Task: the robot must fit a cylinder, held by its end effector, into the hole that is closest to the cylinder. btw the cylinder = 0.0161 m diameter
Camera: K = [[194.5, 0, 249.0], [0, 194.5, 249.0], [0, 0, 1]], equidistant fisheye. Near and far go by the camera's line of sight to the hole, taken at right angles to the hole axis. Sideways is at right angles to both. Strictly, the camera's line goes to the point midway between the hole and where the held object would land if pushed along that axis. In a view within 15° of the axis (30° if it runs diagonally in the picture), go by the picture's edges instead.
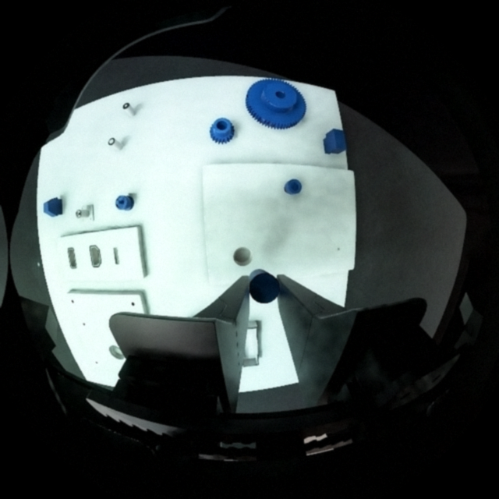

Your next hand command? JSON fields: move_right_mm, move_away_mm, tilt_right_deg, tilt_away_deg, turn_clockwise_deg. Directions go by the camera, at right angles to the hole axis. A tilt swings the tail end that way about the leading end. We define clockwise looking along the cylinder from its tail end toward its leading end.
{"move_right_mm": -2.0, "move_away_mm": -15.9, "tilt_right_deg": 0, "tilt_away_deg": 15, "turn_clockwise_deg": 0}

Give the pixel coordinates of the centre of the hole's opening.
(243, 256)

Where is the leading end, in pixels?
(259, 279)

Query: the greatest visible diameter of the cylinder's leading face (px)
21 px

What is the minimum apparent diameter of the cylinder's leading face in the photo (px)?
21 px

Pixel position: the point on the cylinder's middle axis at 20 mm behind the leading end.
(260, 282)

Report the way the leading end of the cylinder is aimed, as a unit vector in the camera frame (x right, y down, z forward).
[-0.01, 0.06, 1.00]

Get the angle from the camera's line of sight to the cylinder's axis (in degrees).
6.5°

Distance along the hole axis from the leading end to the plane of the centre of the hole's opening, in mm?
Can't tell exactly from nearly end-on: roughly 20 to 38 mm. A look from the side would settle it.

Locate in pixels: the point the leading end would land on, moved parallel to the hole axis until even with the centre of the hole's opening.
(253, 270)

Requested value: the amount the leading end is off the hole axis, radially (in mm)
16.0 mm
